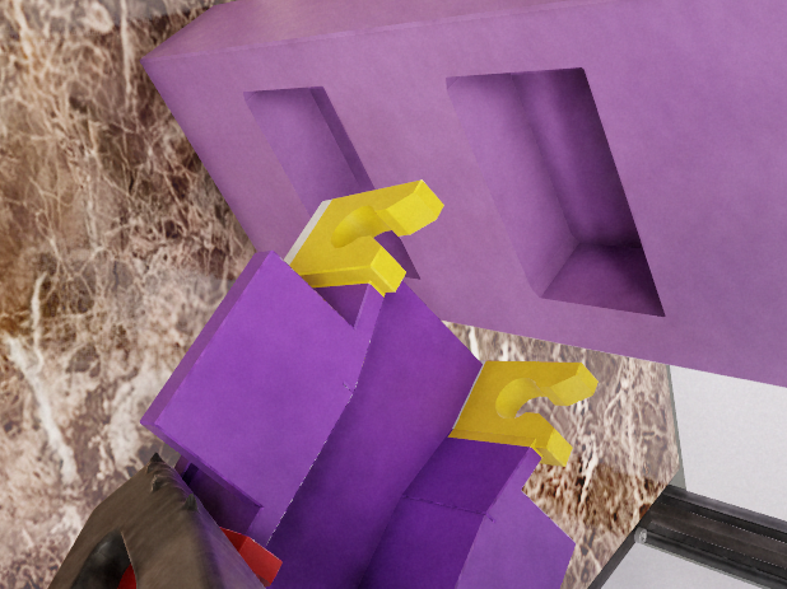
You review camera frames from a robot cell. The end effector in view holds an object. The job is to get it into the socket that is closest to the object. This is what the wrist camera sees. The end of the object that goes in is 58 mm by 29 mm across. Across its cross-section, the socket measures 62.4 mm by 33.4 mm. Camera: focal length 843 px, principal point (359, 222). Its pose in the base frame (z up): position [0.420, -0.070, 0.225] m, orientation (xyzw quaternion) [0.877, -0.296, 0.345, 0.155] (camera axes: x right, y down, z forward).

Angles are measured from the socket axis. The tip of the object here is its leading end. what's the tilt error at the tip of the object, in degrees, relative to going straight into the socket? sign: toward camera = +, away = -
+3°
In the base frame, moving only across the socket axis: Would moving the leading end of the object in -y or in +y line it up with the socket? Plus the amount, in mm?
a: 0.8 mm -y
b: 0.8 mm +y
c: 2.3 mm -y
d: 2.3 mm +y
c
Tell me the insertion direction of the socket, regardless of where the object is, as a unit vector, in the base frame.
[1.00, 0.00, 0.00]
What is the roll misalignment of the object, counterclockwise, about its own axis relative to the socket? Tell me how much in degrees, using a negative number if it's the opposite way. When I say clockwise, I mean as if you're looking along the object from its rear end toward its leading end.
+11
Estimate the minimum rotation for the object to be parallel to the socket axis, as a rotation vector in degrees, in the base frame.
[0, -4, -9]
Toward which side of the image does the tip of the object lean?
Left
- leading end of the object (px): (460, 291)
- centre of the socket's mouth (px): (555, 199)
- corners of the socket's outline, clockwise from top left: (441, 77), (583, 67), (666, 317), (534, 297)
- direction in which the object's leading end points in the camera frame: [0.46, -0.74, 0.48]
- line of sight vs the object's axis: 62°
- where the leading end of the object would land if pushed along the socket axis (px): (539, 190)
